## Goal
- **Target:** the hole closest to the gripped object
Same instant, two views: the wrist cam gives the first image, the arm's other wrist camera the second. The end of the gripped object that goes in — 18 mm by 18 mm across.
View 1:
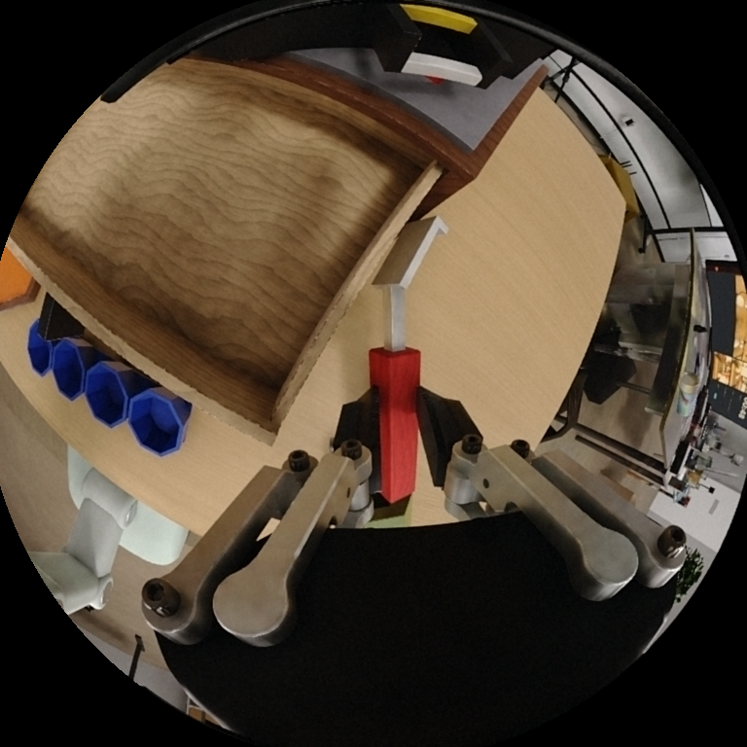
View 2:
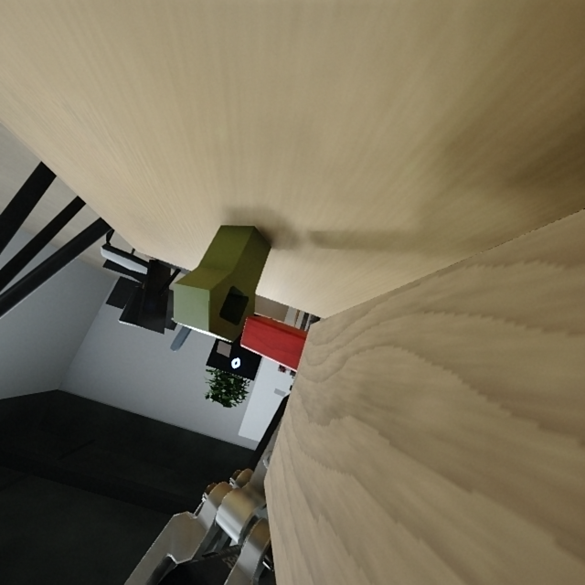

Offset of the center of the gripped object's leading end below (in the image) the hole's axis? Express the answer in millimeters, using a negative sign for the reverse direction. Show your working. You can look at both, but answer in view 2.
Leading end at (251, 329), hole at (235, 306)
Gap along the axis ≈ 11.9 mm
Pushed straight in, it lands at (237, 325)
Its miss has a component of 18.4 px down in the image
Scale that way ≈ 1.62 px/mm
Offset = 18.4 / 1.62 = 11.4 mm
=> 11.4

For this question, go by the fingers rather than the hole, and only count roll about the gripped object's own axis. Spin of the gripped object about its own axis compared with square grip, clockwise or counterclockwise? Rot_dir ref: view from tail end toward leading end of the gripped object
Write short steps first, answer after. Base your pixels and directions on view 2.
Across its leading end, its midline runs from (248, 344) to (255, 315)
Square in the fingers, that would run from (243, 342) to (259, 317)
So it's rolled about 32° counterclockwise
=> Counterclockwise

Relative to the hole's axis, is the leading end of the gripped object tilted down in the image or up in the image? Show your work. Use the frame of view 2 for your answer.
Leading end at (251, 329)
30 mm back along its center line: (292, 346)
If it were straight, that would be at (294, 341)
The difference has a component of 5.3 px down in the image
At about 1.85 px/mm, that's 5.3 / 1.85 = 2.9 mm
Its tail end leans asin(2.9 / 30) = 6° that way, so its leading end points up in the image
=> Up

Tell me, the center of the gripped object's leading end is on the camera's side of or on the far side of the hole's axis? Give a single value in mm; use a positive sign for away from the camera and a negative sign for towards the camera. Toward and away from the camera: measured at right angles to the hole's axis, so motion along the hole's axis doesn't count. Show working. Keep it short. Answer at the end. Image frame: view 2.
View 2: leading end at (251, 329), hole at (235, 306)
View 1: leading end at (394, 489), hole at (376, 497)
Let g be the gap along the axis, d the offset away from view 2's camera, and s the offset downward in view 2
s ≈ 11.4 mm
In view 2 it looks 13.1 mm out along the axis: 0.76 g + 0.65 d - 0.03 s = 13.1
In view 1 it looks 10.5 mm across the axis (right is positive): 0.93 d + 0.36 s = 10.5
Solving: g = 11.8 mm, d = 6.9 mm
=> 6.9

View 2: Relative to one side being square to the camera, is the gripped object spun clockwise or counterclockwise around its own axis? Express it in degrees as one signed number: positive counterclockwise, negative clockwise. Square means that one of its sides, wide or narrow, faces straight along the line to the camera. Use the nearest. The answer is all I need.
16

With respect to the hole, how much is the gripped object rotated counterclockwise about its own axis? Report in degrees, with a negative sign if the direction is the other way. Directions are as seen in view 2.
19
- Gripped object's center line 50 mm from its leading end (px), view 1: (395, 413)
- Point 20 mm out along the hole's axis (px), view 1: (375, 471)
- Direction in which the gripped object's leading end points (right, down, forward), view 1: [0.04, 0.95, 0.32]
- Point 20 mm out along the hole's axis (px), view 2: (261, 312)
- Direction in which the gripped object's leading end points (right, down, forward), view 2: [-0.83, -0.23, 0.51]
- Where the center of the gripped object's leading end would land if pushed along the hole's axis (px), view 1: (394, 505)

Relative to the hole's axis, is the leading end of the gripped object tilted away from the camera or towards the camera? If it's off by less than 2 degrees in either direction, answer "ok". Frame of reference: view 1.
Away

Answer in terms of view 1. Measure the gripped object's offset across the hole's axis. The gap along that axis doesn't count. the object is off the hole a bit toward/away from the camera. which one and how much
toward, 7.7 mm

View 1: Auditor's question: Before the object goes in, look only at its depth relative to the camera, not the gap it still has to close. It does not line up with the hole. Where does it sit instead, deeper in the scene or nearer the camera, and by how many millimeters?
Nearer the camera, 7.7 mm
